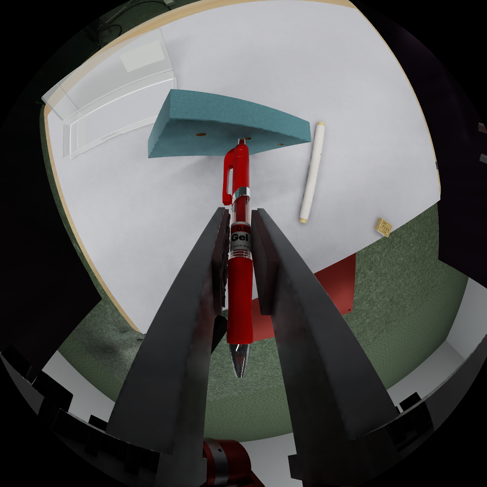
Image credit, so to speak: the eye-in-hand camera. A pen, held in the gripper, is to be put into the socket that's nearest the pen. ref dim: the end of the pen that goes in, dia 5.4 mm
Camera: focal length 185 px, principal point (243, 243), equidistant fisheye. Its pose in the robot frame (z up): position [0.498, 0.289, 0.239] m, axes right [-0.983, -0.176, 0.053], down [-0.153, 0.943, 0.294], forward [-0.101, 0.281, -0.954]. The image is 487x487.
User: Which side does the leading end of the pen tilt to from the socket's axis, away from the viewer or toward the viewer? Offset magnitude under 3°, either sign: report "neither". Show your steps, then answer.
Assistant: If it were straight, the pen would be seen about 75° from end-on
It's seen about 34° from end-on
Its rear end leans 75 - 34 = 41° toward the viewer, so its leading end points away from the viewer
So: Away

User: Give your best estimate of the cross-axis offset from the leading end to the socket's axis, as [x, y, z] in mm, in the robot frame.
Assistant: [-4.1, -1.0, -3.4]

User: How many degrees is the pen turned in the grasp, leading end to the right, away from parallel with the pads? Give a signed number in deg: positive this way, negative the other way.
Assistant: 0

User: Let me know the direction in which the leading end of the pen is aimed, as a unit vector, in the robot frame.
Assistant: [0.10, -0.75, -0.65]

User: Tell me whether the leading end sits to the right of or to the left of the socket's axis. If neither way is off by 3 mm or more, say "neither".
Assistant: Left

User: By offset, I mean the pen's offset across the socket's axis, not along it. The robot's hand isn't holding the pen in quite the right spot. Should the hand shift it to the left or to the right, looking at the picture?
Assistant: It should shift it to the right.

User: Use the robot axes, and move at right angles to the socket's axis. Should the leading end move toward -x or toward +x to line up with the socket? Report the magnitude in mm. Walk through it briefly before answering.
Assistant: Move to the right ≈ 4.0 mm, along [-0.97, -0.22, 0.07]
Move away from the viewer ≈ 3.7 mm, along [-0.07, -0.02, -1.00]
x: 4.0 × -0.97 + 3.7 × -0.07 = -4.1 mm
So: -x, 4.1 mm

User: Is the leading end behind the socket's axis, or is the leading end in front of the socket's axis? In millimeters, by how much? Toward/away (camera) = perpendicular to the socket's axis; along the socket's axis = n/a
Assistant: Unclear from this view: somewhere between 8.0 mm in front and 6.0 mm behind. A closer look or another angle would help.
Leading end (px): (241, 139)
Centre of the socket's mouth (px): (246, 138)
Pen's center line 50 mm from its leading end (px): (241, 186)
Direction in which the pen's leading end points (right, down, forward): [0.00, -0.92, 0.40]
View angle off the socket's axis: 75°
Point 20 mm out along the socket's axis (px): (248, 162)
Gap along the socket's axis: 1.6 mm
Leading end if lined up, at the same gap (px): (246, 140)
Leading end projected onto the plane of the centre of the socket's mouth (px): (241, 137)
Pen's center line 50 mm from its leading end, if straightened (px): (244, 202)
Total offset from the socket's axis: 5.5 mm
